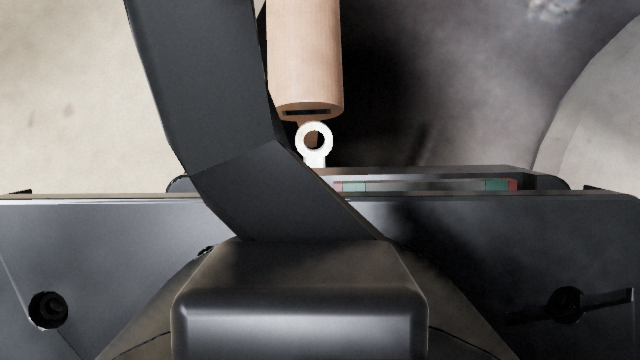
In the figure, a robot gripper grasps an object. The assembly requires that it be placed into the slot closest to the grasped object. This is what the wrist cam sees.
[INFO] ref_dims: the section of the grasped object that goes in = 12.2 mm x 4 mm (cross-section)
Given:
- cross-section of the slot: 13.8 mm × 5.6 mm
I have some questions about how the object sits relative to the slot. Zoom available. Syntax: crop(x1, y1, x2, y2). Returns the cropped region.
crop(260, 60, 380, 180)
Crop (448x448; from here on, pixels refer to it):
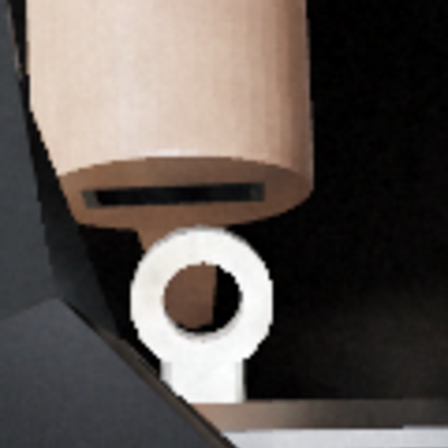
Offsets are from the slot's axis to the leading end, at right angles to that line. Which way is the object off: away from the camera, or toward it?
toward
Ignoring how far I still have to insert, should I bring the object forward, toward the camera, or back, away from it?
I should bring it back.
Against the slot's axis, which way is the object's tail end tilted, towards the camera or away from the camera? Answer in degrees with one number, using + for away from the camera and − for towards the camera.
21
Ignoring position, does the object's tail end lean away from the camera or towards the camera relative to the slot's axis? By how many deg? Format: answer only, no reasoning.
Away, 21 deg
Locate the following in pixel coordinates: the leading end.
(200, 228)
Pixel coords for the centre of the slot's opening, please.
(173, 195)
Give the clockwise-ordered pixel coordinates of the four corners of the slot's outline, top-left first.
(93, 189), (251, 183), (250, 200), (98, 206)
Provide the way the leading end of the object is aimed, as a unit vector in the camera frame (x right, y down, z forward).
[-0.02, -0.97, -0.24]
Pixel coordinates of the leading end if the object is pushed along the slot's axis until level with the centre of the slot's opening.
(199, 182)
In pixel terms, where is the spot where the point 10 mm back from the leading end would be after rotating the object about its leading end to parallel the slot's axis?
(205, 341)
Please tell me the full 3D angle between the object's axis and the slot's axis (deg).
21 deg
